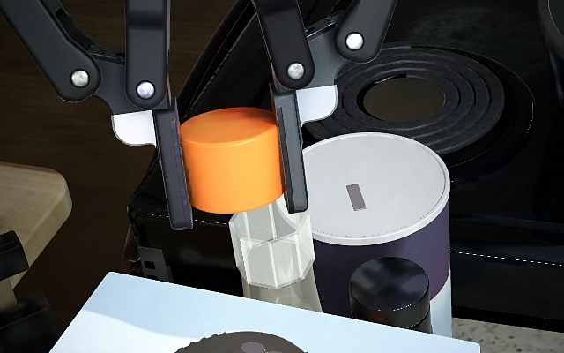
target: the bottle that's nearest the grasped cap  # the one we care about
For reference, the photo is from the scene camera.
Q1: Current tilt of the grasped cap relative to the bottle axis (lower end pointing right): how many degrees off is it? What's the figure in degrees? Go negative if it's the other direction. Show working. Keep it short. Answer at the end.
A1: Lower end at (237, 193)
20 mm back along its center line: (228, 132)
If it were straight, that would be at (228, 140)
The difference has a component of 2.0 px right
At about 3.35 px/mm, that's 2.0 / 3.35 = 0.6 mm
Its top leans asin(0.6 / 20) = 2° that way, so its lower end points left
So: -2
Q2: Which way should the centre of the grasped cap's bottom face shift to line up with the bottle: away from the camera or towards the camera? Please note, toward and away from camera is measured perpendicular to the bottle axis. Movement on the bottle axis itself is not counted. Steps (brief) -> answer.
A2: Lower end at (237, 193), bottle at (268, 218)
Gap along the axis ≈ 13.2 mm
Pushed straight on, it lands at (242, 226)
Its miss has a component of 3.6 px towards the camera
Scale that way ≈ 1.98 px/mm
Offset = 3.6 / 1.98 = 1.8 mm
So: Away
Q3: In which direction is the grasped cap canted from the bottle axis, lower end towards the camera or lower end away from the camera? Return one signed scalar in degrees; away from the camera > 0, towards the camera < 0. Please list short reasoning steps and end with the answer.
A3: Lower end at (237, 193)
20 mm back along its center line: (228, 132)
If it were straight, that would be at (228, 140)
The difference has a component of 8.6 px away from the camera
At about 1.87 px/mm, that's 8.6 / 1.87 = 4.6 mm
Its top leans asin(4.6 / 20) = 13° that way, so its lower end points towards the camera
So: -13
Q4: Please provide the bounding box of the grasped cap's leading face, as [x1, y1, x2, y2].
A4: [187, 173, 286, 214]
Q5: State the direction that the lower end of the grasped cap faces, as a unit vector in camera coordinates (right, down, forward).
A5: [0.11, 0.91, 0.39]
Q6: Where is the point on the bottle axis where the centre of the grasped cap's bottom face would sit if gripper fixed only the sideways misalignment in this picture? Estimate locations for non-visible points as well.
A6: (263, 185)
